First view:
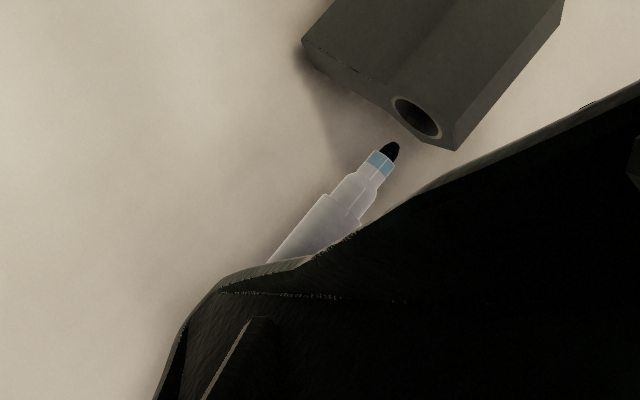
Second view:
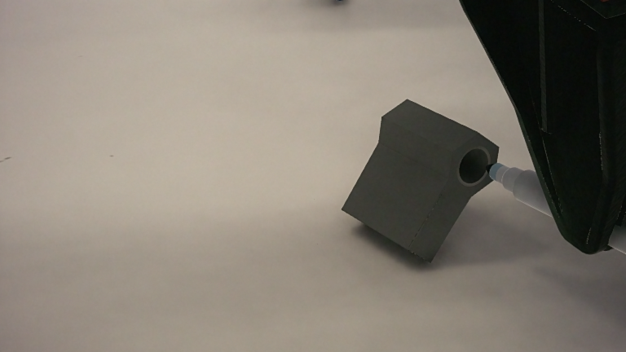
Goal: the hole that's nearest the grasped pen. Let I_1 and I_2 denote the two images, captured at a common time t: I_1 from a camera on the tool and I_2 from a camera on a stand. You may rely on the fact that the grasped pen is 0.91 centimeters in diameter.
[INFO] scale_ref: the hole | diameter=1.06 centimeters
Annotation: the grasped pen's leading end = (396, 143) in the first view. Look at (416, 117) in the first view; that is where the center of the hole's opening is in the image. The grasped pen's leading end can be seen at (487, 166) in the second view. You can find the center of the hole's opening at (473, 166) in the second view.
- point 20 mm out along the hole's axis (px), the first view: (351, 195)
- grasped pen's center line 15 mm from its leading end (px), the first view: (346, 204)
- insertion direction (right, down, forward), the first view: [0.64, -0.76, 0.10]
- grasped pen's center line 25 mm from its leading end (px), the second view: (546, 195)
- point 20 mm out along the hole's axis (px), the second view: (518, 188)
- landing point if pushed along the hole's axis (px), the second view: (471, 159)
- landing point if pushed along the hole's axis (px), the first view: (420, 115)

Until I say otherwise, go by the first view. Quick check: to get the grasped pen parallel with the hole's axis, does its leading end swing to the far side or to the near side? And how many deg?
0°

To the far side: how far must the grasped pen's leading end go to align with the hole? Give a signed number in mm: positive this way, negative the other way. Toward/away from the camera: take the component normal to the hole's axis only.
2.5

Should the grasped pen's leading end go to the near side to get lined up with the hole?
no
